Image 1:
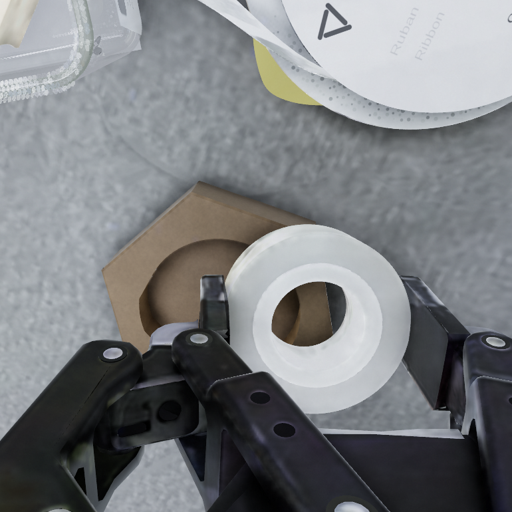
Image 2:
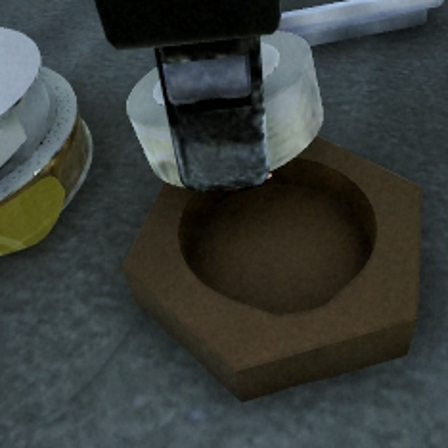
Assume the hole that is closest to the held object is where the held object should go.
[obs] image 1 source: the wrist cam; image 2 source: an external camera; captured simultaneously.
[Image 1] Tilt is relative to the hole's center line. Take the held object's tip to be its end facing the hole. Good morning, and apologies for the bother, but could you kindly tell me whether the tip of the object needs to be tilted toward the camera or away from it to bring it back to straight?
Toward

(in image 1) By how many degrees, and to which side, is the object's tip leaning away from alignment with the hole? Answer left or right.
8 degrees, left

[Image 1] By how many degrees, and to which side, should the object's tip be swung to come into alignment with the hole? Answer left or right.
8 degrees, right

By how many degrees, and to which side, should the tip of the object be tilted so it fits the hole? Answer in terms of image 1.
8° to the right

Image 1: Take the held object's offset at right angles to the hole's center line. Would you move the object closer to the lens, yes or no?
No

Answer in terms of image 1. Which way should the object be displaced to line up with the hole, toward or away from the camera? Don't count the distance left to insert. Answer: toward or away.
away

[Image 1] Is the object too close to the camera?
Yes.

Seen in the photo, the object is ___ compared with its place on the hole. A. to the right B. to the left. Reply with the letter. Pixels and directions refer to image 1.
A

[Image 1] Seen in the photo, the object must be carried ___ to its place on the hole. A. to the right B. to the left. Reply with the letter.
B
